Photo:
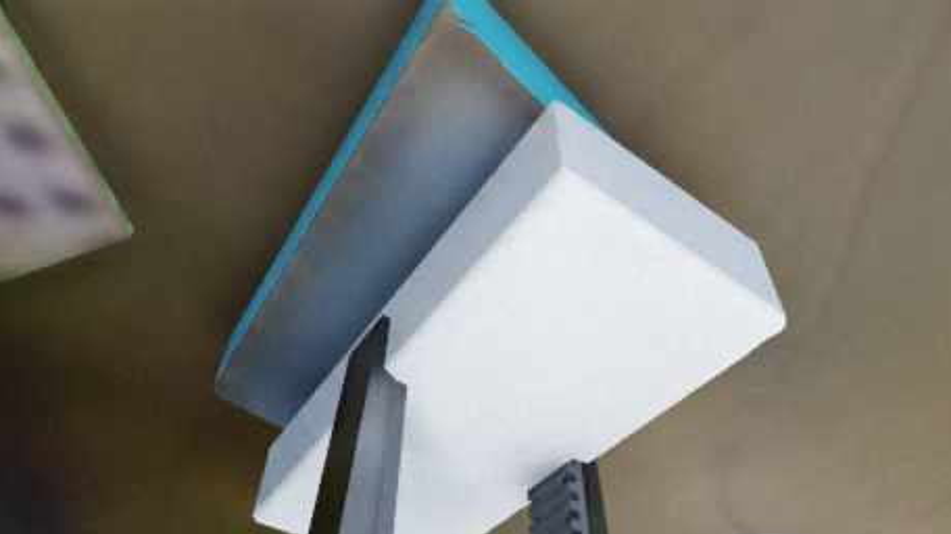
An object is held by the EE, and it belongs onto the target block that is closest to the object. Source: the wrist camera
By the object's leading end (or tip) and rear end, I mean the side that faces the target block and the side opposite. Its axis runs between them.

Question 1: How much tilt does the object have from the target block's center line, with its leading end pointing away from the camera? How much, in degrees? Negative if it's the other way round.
-1

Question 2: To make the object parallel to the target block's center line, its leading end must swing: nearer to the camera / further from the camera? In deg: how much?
Further, 1°

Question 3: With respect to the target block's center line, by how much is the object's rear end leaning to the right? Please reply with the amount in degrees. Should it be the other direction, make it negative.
0

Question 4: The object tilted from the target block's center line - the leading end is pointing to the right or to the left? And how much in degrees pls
0°

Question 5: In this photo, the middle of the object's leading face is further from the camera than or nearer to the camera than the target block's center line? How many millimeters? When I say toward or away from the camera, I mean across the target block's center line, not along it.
Further, 2 mm

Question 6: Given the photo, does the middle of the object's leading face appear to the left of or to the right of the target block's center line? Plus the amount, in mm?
Right, 18 mm

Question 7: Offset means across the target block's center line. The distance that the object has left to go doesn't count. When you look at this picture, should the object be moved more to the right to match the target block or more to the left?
left
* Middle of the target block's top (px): (393, 308)
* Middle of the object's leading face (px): (476, 364)
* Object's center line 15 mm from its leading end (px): (475, 423)
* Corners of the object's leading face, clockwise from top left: (555, 97), (761, 247), (433, 510), (266, 450)
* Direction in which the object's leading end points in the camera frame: [-0.01, -0.75, 0.67]
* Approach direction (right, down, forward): [-0.01, -0.73, 0.68]
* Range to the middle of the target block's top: 15.1 cm

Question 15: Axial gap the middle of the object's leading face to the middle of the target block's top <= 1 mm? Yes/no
No
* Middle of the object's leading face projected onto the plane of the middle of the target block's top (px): (477, 320)
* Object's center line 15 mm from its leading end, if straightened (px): (476, 422)
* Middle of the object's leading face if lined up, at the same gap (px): (388, 352)
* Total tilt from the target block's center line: 1°
